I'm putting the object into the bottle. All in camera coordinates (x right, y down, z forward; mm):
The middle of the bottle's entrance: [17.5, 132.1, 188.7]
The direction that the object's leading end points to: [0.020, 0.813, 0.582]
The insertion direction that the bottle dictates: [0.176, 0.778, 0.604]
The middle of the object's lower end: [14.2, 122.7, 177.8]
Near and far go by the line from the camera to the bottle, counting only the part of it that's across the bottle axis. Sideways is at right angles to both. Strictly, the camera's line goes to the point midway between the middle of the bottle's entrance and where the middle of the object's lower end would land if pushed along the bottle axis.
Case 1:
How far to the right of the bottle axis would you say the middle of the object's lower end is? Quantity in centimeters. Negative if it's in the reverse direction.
-0.16
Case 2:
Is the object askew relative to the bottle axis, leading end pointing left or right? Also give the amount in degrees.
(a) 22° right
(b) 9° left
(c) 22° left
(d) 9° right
b
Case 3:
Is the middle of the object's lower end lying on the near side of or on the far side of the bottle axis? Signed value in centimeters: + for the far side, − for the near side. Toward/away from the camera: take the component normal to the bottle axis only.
-0.25
